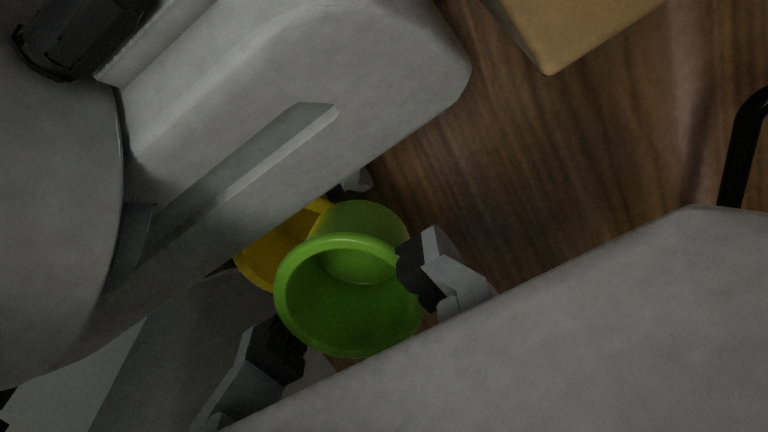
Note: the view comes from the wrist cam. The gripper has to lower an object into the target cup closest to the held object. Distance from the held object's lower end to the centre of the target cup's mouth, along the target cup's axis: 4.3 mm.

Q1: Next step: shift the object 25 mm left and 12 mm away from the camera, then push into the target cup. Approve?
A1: No. Tilt the object's rear end 5° right and 6° away from the camera, pivoting on its leading end. Then make that move, and guide it straight in.
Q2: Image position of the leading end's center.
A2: (360, 243)
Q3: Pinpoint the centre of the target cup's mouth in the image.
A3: (296, 252)
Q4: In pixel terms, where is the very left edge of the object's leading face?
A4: (311, 234)
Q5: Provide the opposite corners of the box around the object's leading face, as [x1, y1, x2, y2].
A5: [311, 198, 410, 284]
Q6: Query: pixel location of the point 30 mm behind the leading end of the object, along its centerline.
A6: (350, 289)
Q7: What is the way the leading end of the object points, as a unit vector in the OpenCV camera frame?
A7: [0.07, -0.47, 0.88]
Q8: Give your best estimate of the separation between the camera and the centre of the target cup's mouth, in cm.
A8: 20.1 cm
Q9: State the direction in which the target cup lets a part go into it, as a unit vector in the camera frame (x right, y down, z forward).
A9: [-0.01, -0.58, 0.82]
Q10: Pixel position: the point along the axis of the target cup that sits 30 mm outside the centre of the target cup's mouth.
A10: (284, 305)
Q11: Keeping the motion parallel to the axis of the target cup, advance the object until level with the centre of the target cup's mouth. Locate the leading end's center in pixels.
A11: (360, 237)
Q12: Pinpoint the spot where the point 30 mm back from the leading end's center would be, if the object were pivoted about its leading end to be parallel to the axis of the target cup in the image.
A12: (357, 298)
